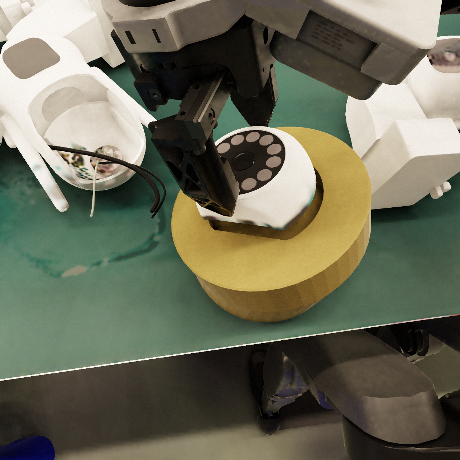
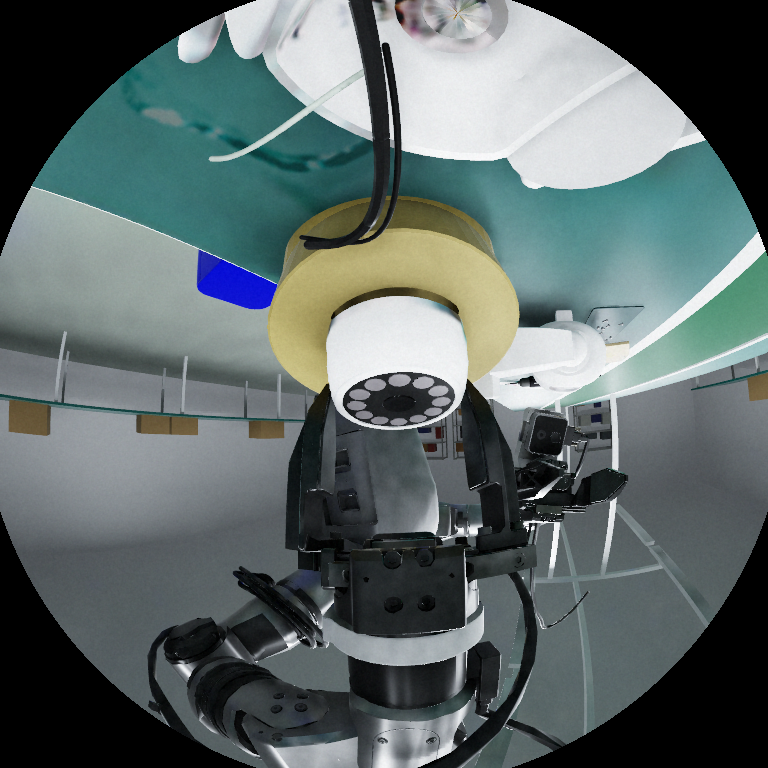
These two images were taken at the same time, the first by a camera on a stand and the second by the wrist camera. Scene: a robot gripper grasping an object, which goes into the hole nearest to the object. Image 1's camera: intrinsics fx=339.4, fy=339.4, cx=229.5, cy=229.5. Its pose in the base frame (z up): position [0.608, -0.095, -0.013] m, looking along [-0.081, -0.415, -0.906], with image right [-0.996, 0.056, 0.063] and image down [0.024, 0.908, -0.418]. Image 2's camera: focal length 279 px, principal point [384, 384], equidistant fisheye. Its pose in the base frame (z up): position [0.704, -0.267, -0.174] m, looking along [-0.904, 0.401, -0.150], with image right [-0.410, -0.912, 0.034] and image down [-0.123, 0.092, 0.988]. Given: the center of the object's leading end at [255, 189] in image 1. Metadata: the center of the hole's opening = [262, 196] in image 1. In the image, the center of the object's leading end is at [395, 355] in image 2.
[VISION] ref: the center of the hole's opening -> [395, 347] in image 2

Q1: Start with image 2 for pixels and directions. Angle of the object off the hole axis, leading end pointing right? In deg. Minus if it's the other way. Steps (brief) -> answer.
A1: Leading end at [395, 355]
20 mm back along its center line: [398, 387]
If it were straight, that would be at [398, 387]
The difference has a component of 0.6 px left
At about 2.05 px/mm, that's 0.6 / 2.05 = 0.3 mm
Its rear end leans asin(0.3 / 20) = 1° that way, so its leading end points right
Final answer: 1
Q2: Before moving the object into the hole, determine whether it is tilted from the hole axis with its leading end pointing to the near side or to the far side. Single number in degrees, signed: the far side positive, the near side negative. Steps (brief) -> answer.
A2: If it were straight, the object would be seen about 52° from end-on
It's seen about 52° from end-on
Its rear end leans 52 - 52 = 0°
Final answer: 0
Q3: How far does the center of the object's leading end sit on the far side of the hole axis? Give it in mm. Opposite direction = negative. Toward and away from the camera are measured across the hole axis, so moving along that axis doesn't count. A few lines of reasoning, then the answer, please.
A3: Image 2: leading end at [395, 355], hole at [395, 347]
Image 1: leading end at [255, 189], hole at [262, 196]
Let g be the gap along the axis, d the offset away from image 2's camera, and s the offset to the right in image 2
s ≈ -0.5 mm
In image 2 it looks 4.4 mm out along the axis: 0.77 g + 0.64 d = 4.4
In image 1 it looks 6.3 mm out along the axis: 0.66 g - 0.39 d + 0.64 s = 6.3
Solving: g = 8.2 mm, d = -3.0 mm
Final answer: -3.0
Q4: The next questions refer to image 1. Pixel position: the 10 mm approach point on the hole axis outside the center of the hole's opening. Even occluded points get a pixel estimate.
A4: [258, 187]
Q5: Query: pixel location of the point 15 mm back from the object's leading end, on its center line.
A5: [249, 175]
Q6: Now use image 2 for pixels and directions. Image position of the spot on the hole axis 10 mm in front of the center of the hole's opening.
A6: [397, 361]
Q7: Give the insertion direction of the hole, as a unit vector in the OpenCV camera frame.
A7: [-0.04, -0.84, 0.54]
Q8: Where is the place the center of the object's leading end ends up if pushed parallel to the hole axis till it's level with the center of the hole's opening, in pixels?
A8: [394, 343]
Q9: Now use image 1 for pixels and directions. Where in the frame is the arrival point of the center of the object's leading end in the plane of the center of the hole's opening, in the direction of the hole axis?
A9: [258, 197]
